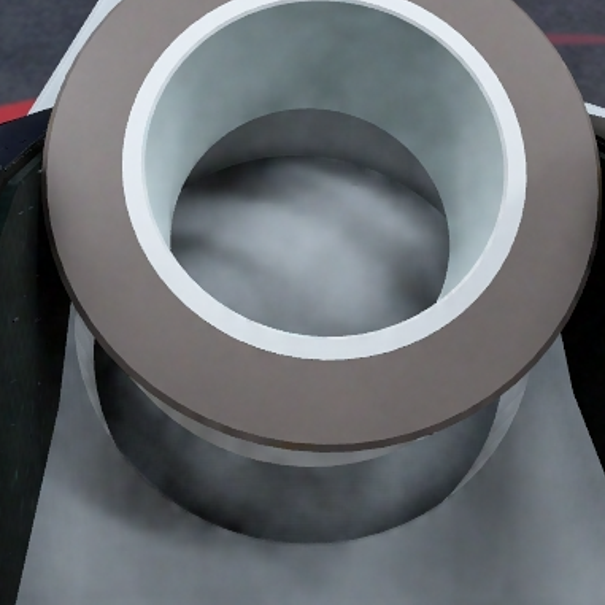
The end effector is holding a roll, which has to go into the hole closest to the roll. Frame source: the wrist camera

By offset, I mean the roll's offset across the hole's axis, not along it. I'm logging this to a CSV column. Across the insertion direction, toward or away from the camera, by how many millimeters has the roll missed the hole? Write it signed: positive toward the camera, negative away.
-4.0
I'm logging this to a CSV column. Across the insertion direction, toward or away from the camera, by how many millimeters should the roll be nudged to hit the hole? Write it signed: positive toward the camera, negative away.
4.0
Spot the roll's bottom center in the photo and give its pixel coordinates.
(310, 235)
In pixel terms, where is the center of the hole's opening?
(307, 295)
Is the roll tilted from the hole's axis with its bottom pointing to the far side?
yes
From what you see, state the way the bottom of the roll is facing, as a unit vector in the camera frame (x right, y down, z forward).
[-0.05, 0.37, 0.93]
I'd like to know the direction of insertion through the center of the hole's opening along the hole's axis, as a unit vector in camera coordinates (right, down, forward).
[-0.05, 0.49, 0.87]
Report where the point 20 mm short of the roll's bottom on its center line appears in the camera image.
(322, 174)
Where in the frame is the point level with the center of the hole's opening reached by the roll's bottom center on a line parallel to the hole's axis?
(306, 263)
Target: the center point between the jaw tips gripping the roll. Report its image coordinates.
(308, 122)
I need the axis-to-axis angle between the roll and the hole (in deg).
7°
